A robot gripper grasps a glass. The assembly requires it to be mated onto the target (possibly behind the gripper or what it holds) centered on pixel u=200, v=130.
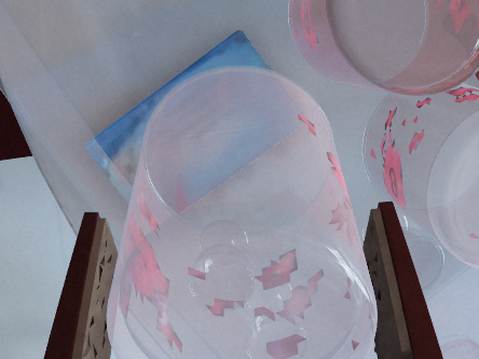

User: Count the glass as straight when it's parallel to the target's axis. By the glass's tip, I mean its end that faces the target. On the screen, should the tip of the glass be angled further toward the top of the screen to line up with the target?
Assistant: No
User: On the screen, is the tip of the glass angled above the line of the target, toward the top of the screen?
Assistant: Yes
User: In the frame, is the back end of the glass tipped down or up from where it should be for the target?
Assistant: down
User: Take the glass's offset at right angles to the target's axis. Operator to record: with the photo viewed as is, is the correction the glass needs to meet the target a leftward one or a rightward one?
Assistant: Leftward
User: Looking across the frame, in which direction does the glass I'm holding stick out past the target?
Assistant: To the right.
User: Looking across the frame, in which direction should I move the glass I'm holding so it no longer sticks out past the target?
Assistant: To the left.
